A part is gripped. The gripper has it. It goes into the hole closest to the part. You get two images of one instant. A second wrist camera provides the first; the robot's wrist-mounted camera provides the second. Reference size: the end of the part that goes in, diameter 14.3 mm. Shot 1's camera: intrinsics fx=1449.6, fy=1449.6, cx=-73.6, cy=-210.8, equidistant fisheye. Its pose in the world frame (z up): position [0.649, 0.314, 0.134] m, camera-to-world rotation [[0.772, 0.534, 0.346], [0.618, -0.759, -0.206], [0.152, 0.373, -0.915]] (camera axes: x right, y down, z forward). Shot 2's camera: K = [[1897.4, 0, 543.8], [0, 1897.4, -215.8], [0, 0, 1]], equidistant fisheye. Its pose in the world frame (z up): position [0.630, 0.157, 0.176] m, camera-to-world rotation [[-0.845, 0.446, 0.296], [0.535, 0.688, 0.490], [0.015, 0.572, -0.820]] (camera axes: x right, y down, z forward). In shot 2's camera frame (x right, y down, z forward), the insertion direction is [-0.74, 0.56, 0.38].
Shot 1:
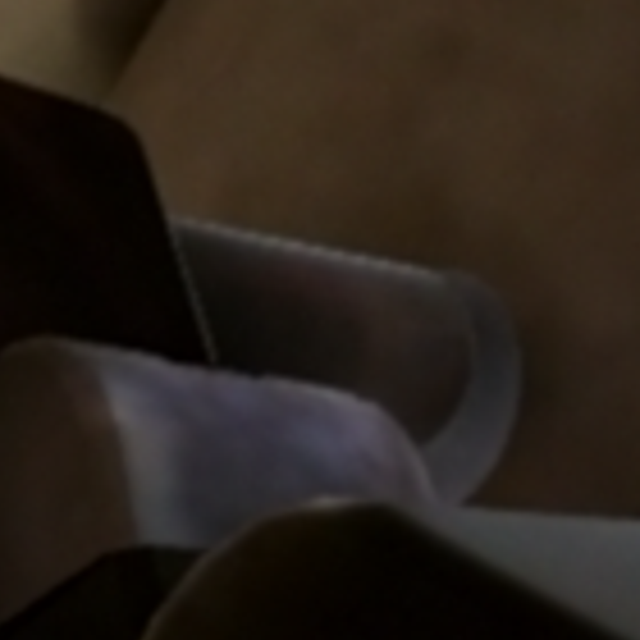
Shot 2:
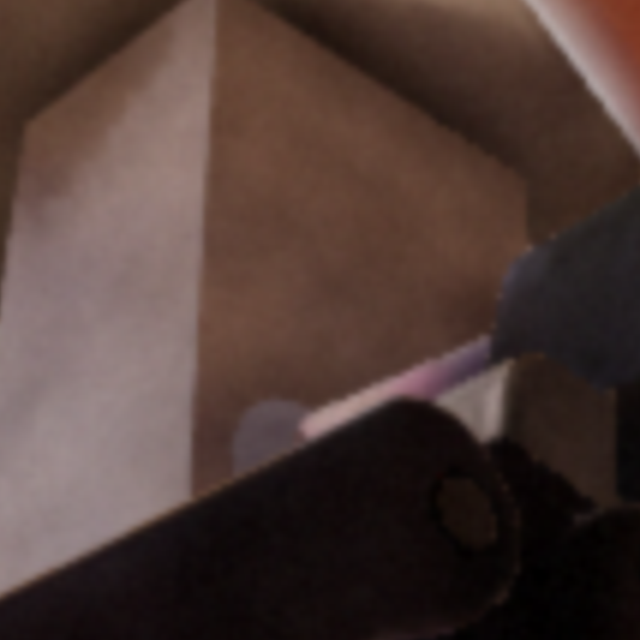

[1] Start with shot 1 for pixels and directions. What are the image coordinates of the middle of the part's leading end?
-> [405, 361]
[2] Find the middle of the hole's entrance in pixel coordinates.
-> [419, 397]
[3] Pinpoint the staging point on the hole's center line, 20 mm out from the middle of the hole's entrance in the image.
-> [215, 346]
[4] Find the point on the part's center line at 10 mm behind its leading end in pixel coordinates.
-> [313, 350]
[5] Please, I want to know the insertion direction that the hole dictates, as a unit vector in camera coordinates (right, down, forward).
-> [0.87, 0.39, 0.30]
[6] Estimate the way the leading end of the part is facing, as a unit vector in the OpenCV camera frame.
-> [0.85, 0.33, 0.42]
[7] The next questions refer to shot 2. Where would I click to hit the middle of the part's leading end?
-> [338, 477]
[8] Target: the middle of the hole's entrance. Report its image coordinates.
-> [307, 489]
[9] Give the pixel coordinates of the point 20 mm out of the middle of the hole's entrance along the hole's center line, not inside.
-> [448, 413]
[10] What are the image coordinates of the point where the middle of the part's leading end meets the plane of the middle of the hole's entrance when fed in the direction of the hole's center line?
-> [321, 486]
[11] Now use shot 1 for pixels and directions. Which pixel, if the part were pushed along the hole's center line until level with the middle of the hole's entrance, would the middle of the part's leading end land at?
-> [427, 367]
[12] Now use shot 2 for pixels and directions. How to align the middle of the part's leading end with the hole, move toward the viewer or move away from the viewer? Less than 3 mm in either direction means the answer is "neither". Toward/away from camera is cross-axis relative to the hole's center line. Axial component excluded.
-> neither
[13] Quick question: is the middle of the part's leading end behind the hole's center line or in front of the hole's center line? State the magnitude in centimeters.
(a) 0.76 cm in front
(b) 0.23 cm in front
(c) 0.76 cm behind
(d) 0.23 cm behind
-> d
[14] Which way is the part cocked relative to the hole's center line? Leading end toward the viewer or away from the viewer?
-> away
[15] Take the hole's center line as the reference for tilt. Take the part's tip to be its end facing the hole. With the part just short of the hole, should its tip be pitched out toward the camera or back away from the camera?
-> Out toward the camera
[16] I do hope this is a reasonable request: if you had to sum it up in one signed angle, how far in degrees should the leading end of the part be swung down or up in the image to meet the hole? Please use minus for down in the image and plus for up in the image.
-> -5°
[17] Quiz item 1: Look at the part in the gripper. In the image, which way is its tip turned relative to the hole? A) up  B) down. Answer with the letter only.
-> A
